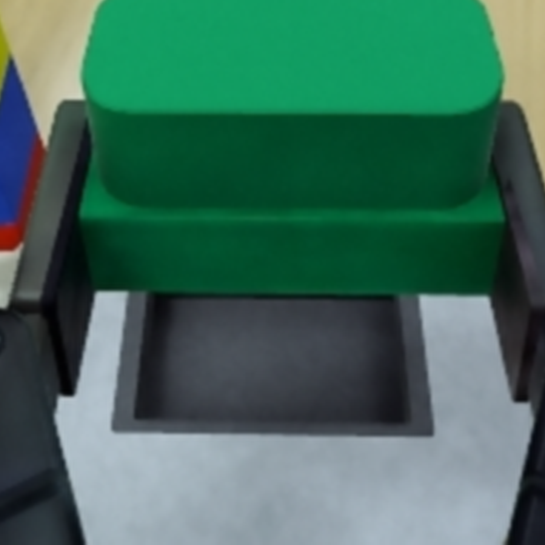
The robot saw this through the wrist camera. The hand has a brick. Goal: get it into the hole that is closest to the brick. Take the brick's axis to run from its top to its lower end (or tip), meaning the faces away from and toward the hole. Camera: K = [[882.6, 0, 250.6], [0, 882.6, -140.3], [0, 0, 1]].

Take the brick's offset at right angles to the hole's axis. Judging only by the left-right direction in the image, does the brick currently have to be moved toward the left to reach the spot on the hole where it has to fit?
Yes

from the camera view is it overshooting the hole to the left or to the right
to the right

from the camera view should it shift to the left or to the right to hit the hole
to the left

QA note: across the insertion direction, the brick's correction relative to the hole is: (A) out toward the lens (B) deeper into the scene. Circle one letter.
B

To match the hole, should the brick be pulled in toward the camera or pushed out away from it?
Pushed out

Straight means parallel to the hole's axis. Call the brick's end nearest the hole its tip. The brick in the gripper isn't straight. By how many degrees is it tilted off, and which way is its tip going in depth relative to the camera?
9°, tip toward the camera
